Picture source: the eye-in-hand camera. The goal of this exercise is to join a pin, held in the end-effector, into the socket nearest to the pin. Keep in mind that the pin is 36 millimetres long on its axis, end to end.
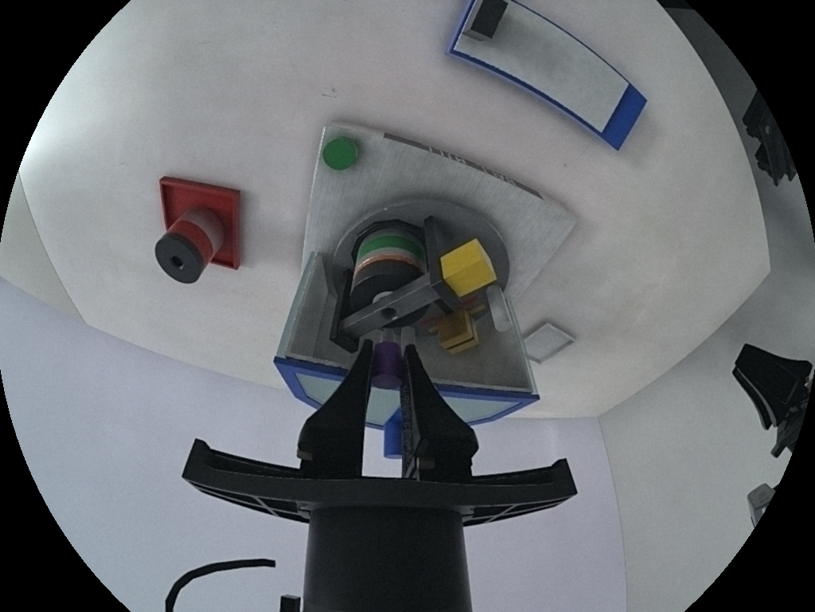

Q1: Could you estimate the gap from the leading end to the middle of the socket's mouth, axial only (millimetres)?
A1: 10.3
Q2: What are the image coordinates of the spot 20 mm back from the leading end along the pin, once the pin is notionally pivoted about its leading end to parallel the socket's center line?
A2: (387, 359)
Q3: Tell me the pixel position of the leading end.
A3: (388, 331)
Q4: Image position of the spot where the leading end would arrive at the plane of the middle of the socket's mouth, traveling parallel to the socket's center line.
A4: (388, 318)
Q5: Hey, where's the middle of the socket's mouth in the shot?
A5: (389, 314)
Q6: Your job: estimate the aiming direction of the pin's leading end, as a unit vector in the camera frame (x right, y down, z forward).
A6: [-0.01, -0.70, 0.71]
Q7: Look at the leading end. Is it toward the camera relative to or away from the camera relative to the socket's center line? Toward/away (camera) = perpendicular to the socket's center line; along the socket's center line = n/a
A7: Away
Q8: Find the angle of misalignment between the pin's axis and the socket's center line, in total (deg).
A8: 3
